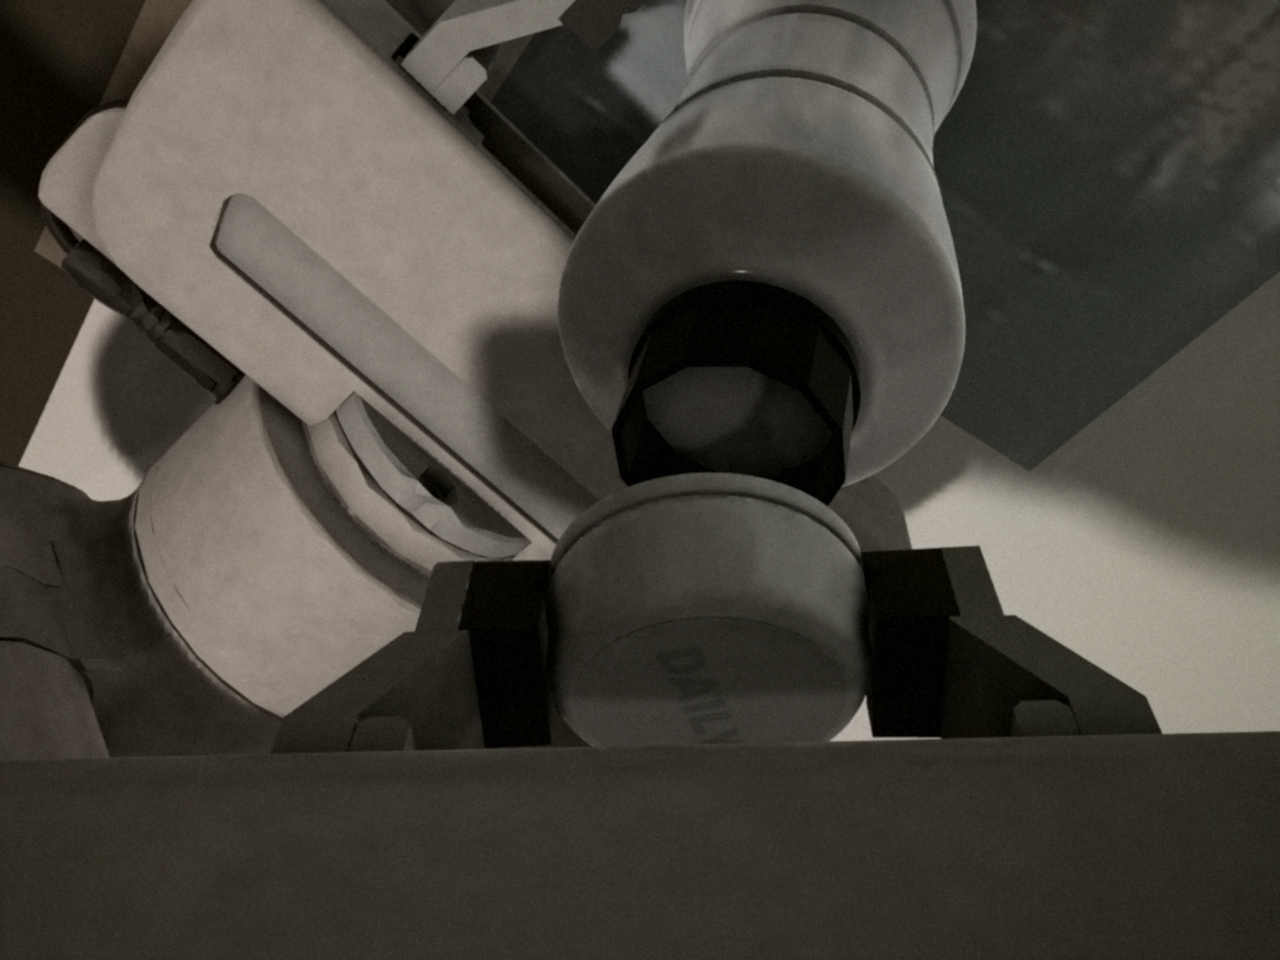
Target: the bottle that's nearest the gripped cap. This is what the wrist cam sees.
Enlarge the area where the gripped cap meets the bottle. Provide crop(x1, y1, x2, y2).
crop(450, 230, 1090, 870)
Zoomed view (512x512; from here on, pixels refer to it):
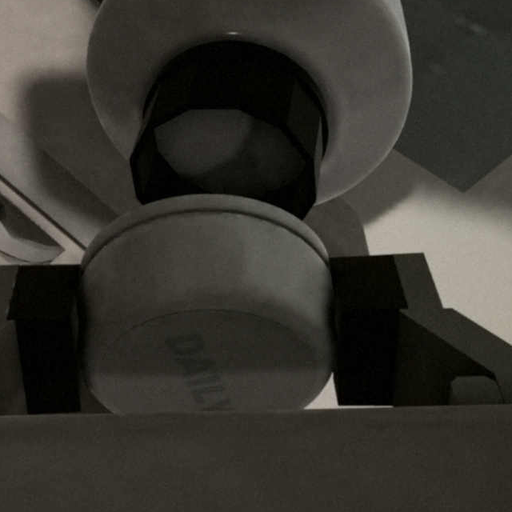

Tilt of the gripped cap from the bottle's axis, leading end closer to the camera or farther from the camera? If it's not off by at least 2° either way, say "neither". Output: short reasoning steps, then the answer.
If it were straight, the gripped cap would be seen about 44° from end-on
It's seen about 51° from end-on
Its rear end leans 51 - 44 = 7° farther from the camera, so its leading end points closer to the camera
Final answer: Closer

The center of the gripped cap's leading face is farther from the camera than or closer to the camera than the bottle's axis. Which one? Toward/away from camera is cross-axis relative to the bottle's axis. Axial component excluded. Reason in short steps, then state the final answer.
Leading end at (204, 277), bottle at (222, 180)
Gap along the axis ≈ 29.0 mm
Pushed straight on, it lands at (229, 168)
Its miss has a component of 12.6 px closer to the camera
Scale that way ≈ 4.35 px/mm
Offset = 12.6 / 4.35 = 2.9 mm
Final answer: Closer
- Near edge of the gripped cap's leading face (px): (227, 192)
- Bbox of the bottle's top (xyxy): [131, 103, 315, 250]
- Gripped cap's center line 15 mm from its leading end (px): (207, 355)
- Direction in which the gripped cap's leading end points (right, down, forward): [0.00, -0.73, 0.68]
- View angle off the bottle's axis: 39°
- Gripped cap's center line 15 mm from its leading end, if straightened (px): (188, 345)
